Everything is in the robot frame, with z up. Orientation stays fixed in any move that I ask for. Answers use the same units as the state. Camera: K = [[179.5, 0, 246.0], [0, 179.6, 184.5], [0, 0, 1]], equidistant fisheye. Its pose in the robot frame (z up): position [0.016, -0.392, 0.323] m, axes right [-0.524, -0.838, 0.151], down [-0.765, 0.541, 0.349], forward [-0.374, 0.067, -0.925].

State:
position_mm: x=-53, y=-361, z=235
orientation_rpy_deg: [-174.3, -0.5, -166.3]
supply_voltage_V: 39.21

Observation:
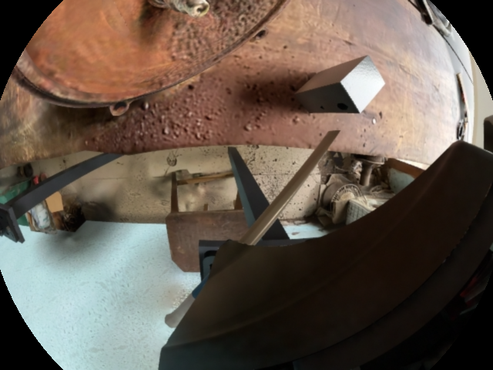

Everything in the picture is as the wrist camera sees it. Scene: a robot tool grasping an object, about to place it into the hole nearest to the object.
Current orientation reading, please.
[-174.3, -0.5, -166.3]
